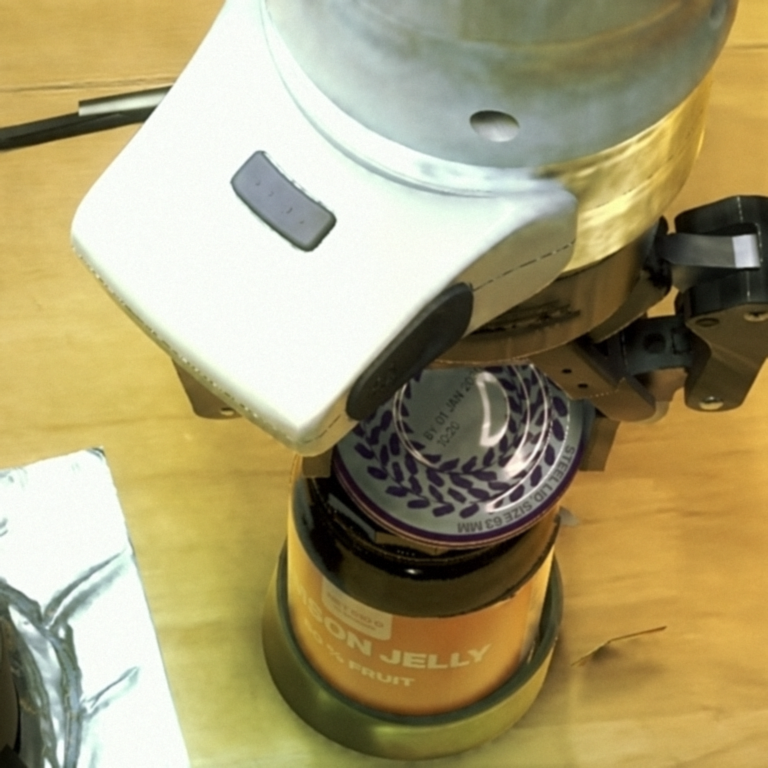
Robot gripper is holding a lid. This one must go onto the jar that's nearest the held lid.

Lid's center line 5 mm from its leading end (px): (456, 413)
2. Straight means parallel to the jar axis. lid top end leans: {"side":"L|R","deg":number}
{"side":"R","deg":1.6}
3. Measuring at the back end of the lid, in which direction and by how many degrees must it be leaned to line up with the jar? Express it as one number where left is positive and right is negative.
+1.6°
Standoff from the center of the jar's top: 15 mm
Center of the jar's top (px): (430, 436)
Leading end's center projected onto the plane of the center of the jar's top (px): (452, 442)
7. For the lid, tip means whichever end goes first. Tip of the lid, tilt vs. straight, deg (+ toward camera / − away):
-16.4°
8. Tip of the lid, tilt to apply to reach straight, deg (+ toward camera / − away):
16.4°
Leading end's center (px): (455, 416)
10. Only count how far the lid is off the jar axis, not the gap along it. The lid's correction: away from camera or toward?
Away from the camera.
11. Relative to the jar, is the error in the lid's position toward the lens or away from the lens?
Toward the lens
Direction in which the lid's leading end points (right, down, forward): [-0.03, 0.19, 0.98]
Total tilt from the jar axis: 16.5°
